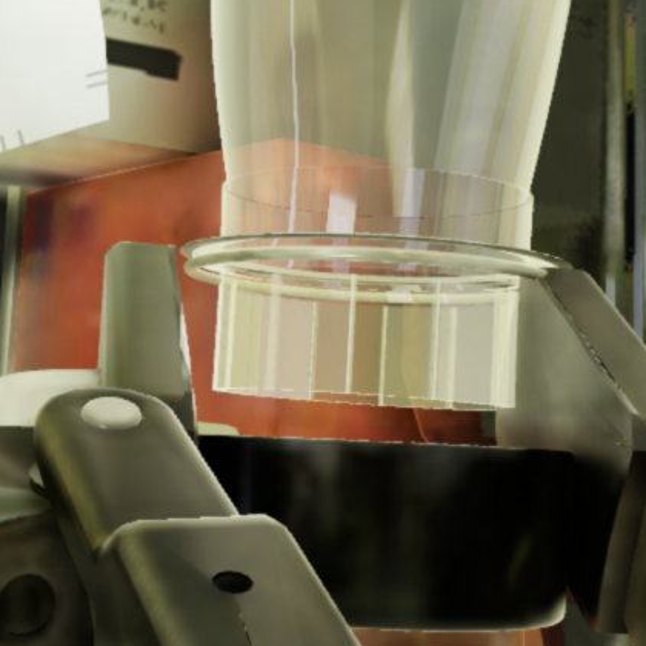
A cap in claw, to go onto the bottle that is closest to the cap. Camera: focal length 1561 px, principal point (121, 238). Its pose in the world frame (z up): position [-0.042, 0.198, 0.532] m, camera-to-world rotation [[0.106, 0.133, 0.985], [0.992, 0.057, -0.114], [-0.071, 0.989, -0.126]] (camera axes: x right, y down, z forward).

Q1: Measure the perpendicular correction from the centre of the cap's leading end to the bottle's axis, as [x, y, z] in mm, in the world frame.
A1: [21.3, 1.4, 0.0]
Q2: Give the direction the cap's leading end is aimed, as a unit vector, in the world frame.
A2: [0.00, -0.02, -1.00]
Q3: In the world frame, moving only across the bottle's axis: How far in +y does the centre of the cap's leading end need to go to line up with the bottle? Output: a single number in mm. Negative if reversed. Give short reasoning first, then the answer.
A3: Move right ≈ 0.4 mm, along [-0.04, 1.00, 0.00]
Move away from the camera ≈ 21.3 mm, along [1.00, 0.04, 0.00]
y: 0.4 × 1.0 + 21.3 × 0.04 = 1.3 mm
Final answer: 1.3
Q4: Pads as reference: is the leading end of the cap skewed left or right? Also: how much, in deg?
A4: 0°
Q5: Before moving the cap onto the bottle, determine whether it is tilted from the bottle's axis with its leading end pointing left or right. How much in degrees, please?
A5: Left, 1°
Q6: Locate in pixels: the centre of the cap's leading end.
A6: (358, 441)
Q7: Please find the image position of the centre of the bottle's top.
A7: (364, 399)
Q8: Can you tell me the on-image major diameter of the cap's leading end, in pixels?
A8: 420 px
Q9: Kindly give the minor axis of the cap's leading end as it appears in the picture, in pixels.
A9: 5 px
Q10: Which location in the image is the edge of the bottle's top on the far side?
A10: (364, 404)
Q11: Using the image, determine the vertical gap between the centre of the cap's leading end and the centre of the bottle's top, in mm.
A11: 4.9 mm
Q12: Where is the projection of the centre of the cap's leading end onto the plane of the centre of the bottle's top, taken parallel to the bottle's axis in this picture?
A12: (361, 392)
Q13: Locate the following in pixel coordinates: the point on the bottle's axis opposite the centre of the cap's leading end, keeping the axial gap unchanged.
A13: (362, 443)
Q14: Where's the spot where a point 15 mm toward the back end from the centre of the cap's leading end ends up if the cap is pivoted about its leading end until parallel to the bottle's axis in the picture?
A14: (350, 597)
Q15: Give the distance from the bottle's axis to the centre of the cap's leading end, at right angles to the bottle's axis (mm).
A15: 21.3 mm
